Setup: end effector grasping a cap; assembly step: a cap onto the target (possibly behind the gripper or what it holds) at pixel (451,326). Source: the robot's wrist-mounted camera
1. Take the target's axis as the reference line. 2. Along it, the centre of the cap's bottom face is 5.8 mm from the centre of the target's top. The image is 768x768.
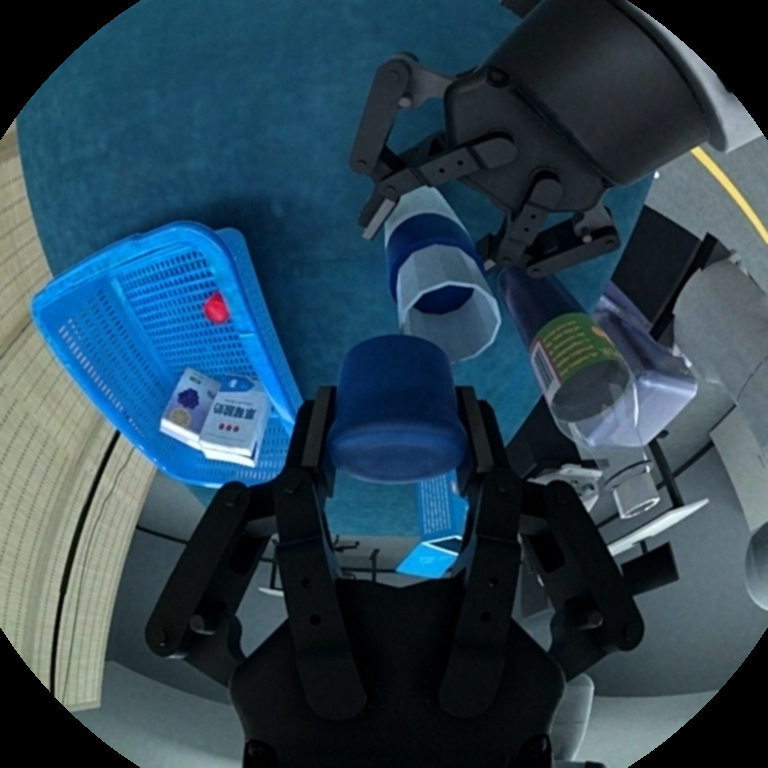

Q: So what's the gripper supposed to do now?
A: Swing the cap's back end 6° toward the viewer, pivoting on its leading end. Move the cap 24.3 mm to the right and 16.0 mm toward the viewer. Then slide it straight on.
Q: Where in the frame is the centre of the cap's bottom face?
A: (395, 374)
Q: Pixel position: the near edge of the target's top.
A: (448, 281)
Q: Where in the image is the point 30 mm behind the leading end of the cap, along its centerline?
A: (396, 441)
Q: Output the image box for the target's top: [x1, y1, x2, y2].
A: [399, 280, 501, 364]
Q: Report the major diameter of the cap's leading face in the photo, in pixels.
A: 112 px
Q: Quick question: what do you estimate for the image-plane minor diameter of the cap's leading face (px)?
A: 71 px
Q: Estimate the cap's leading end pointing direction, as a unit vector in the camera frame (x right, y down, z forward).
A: [0.00, -0.80, 0.61]
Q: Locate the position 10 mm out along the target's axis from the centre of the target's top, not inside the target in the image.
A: (455, 343)
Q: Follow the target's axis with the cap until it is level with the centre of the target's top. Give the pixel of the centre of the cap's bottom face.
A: (395, 365)
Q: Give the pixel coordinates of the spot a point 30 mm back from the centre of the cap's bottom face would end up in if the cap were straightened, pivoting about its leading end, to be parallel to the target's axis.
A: (397, 437)
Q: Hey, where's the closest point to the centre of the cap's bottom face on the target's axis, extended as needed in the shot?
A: (453, 336)
